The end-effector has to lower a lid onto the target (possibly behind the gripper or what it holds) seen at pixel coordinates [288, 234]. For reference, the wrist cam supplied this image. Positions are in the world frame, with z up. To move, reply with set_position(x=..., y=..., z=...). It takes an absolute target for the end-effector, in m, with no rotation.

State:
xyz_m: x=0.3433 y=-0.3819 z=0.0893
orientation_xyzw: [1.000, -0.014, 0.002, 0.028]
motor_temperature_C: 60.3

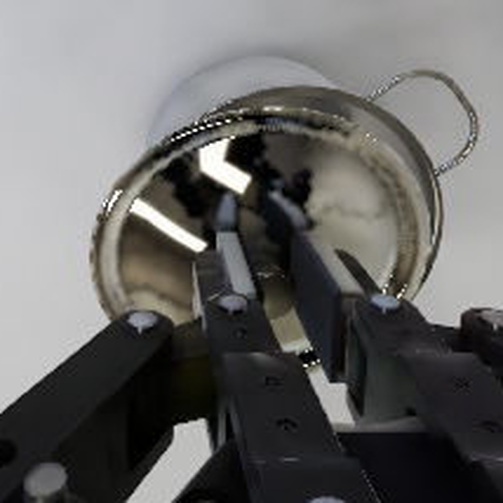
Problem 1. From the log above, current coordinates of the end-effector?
x=0.3433 y=-0.3819 z=0.0893
